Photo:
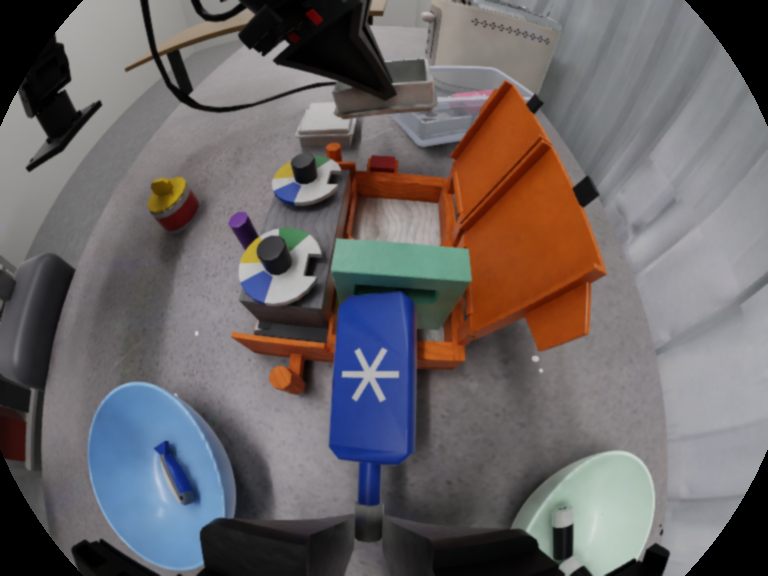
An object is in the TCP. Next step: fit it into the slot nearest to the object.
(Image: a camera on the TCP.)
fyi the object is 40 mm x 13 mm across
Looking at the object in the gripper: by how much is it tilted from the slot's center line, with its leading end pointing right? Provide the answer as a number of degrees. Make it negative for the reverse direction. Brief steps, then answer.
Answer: Leading end at (377, 296)
50 mm back along its center line: (373, 392)
If it were straight, that would be at (370, 392)
The difference has a component of 3.2 px right
At about 2.1 px/mm, that's 3.2 / 2.1 = 1.5 mm
Its back end leans asin(1.5 / 50) = 2° that way, so its leading end points left
=> -2
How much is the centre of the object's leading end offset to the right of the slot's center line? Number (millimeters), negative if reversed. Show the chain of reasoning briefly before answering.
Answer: Leading end at (377, 296), slot at (395, 295)
Gap along the axis ≈ 1.3 mm
Pushed straight in, it lands at (377, 294)
Its miss has a component of 17.8 px left
Scale that way ≈ 1.89 px/mm
Offset = 17.8 / 1.89 = 9.4 mm
=> -9.4
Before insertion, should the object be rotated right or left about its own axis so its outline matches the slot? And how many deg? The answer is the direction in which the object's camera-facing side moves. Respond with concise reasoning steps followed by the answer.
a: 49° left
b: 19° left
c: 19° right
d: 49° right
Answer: Across its leading end, its midline runs from (350, 299) to (406, 294)
Matched to the slot, that would run from (348, 295) to (406, 298)
So it's rolled about 19° left
=> c
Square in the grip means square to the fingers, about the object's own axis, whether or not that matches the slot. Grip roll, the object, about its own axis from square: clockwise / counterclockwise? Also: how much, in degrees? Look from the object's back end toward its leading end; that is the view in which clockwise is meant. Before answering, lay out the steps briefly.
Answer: Across its leading end, its midline runs from (350, 299) to (406, 294)
Square in the fingers, that would run from (348, 295) to (406, 298)
So it's rolled about 19° counterclockwise
=> 19° counterclockwise
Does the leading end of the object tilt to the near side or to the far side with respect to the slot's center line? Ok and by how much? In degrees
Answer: 1° to the near side
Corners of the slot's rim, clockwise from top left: (351, 284), (441, 290), (434, 304), (353, 299)
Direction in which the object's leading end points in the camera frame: [0.03, -0.91, 0.42]
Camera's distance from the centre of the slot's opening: 15.2 cm
